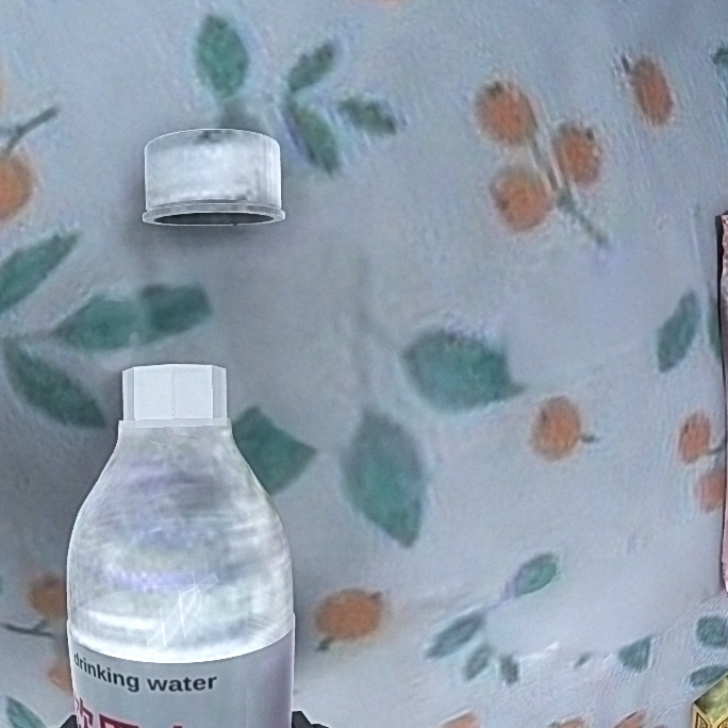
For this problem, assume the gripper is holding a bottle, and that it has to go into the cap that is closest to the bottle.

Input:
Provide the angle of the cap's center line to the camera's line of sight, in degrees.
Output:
84 degrees

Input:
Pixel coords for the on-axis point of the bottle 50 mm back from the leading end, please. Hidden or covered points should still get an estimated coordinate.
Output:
(179, 567)

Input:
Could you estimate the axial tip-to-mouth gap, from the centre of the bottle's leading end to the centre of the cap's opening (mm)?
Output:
36 mm

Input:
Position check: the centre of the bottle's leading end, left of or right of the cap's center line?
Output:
Left

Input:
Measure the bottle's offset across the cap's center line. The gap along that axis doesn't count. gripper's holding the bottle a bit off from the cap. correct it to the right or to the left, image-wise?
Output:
to the right

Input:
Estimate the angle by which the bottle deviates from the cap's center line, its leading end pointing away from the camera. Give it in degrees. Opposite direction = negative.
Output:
14

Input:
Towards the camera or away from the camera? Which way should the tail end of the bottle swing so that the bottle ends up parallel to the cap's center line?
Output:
Away

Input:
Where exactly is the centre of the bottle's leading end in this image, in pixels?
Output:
(174, 369)

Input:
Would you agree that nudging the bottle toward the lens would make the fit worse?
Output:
No

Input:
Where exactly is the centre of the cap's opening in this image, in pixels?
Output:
(213, 219)

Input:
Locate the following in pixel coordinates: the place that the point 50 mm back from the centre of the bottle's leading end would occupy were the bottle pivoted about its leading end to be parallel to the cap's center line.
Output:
(180, 550)

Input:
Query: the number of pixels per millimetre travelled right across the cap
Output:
4.5

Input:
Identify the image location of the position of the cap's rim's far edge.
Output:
(211, 224)
